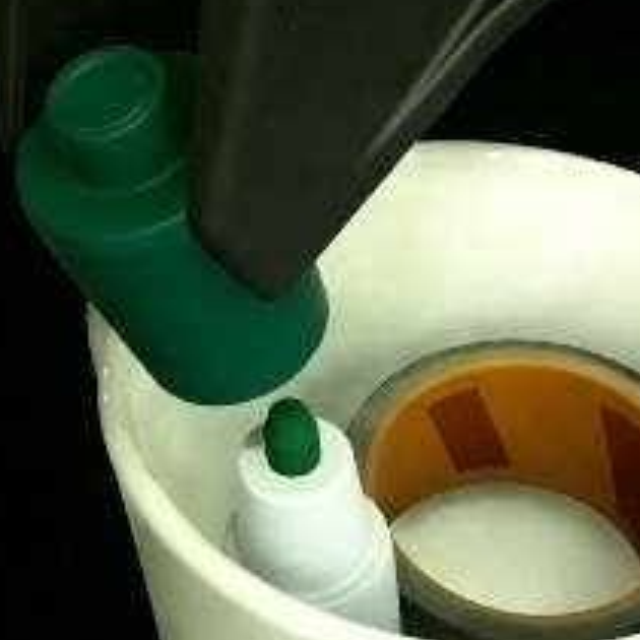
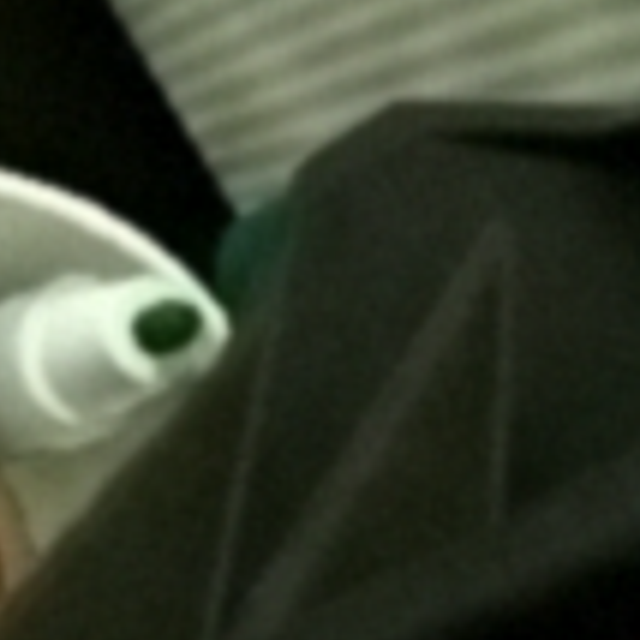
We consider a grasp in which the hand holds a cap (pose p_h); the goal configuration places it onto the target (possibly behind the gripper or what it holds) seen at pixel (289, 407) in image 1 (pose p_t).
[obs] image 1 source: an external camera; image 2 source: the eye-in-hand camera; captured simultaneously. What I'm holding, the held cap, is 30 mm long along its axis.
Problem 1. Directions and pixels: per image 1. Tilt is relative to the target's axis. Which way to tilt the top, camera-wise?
Away from the camera.
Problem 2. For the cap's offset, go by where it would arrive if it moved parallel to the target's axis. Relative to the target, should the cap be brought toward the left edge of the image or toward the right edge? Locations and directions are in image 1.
It should be brought toward the right edge.
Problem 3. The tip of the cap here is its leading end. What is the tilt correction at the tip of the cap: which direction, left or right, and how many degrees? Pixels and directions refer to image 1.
Left, 17°
